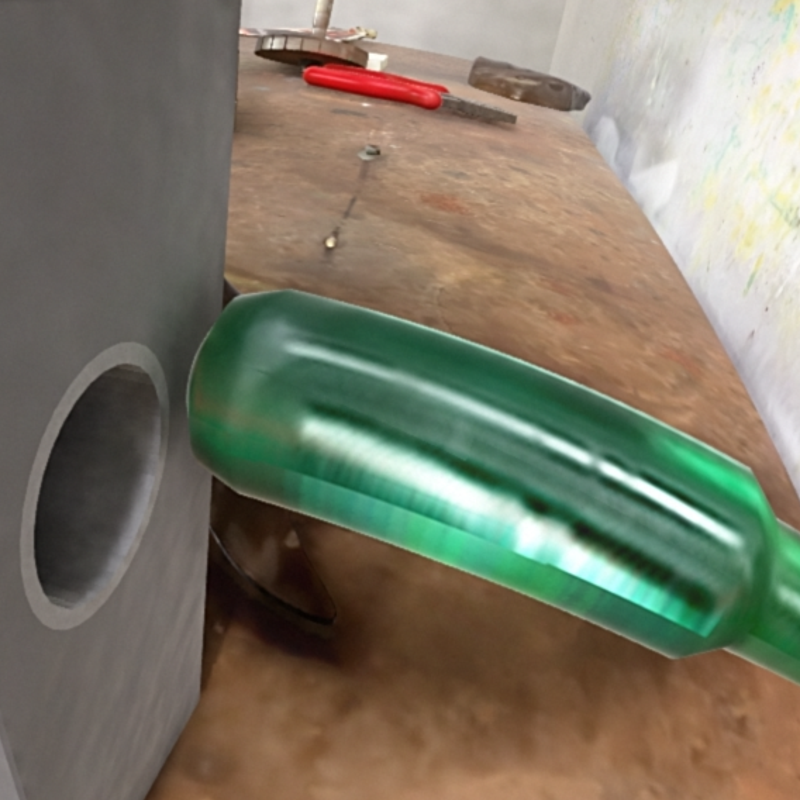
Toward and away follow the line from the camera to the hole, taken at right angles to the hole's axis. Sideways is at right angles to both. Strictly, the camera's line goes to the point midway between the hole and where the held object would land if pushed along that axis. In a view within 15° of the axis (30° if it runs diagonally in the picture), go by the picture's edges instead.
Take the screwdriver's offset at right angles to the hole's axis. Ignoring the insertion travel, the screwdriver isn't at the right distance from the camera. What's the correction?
Bring it closer to the camera.
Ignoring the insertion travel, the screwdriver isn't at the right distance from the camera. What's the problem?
It's too far from the camera.
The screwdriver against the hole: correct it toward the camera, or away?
toward the camera
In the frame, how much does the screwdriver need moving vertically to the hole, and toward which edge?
14.5 mm, toward the bottom edge
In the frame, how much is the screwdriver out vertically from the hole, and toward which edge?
14.5 mm, toward the top edge
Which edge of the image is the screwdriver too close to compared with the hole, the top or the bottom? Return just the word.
top
